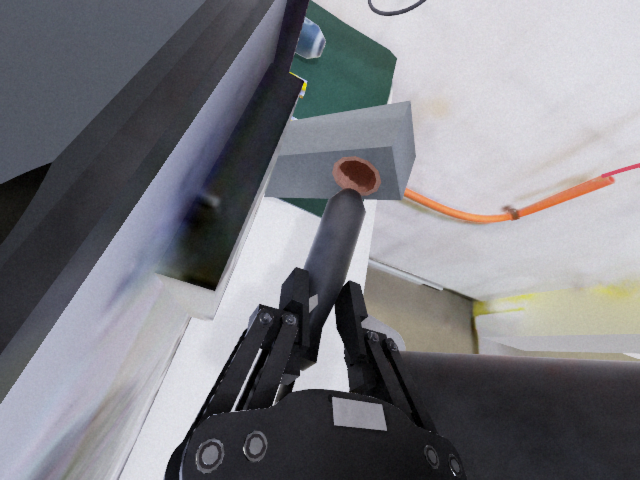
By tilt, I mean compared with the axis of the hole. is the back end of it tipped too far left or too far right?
right

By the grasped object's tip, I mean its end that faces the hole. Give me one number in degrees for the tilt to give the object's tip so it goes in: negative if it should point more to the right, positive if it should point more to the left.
-5.2°

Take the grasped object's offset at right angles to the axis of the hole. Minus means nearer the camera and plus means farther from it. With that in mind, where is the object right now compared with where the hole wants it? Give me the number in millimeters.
+8.9 mm

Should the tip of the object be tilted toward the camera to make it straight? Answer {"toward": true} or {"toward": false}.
{"toward": false}
